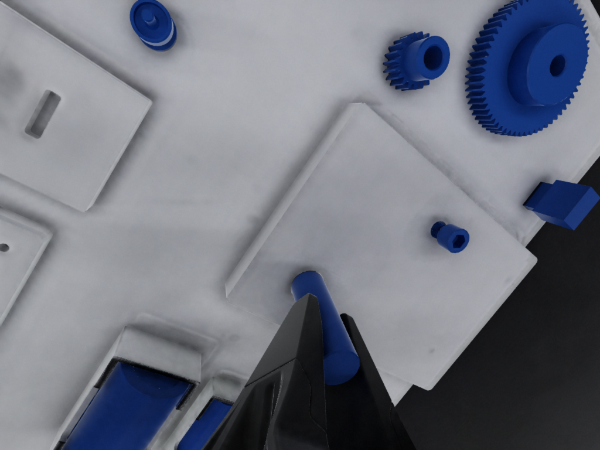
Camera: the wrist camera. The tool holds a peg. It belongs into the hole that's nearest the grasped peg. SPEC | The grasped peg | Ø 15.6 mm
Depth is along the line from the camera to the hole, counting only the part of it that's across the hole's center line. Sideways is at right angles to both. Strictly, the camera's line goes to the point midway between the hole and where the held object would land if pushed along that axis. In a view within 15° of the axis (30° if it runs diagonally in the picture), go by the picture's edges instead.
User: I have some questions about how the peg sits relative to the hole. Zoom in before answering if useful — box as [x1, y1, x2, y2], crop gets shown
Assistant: [250, 200, 400, 350]
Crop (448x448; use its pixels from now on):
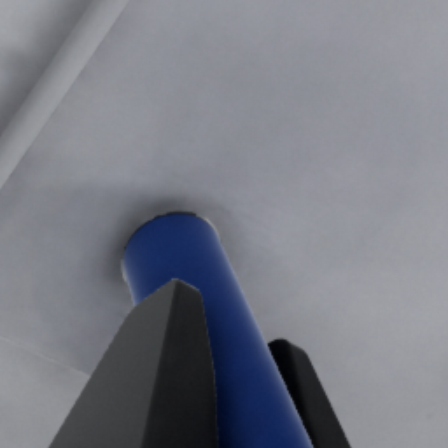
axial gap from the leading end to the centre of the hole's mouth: 0.0033 m

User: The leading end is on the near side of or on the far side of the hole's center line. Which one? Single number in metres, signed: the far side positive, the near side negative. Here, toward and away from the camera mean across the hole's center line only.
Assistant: -0.0032

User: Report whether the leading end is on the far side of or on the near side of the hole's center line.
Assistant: near side
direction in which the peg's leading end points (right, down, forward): [-0.18, -0.40, 0.90]
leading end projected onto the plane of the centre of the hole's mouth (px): x=165, y=243

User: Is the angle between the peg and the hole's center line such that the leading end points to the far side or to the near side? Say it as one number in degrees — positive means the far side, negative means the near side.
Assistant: -2
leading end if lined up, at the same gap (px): x=178, y=269
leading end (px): x=171, y=253

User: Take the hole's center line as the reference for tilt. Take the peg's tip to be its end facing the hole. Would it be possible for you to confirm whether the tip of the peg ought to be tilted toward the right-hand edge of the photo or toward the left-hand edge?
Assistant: It ought to be tilted toward the left-hand edge.

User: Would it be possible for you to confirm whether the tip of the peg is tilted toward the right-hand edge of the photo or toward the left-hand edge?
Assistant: It is tilted toward the right-hand edge.
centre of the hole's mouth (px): x=172, y=258
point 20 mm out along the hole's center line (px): x=212, y=329
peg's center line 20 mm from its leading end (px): x=201, y=336
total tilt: 6°
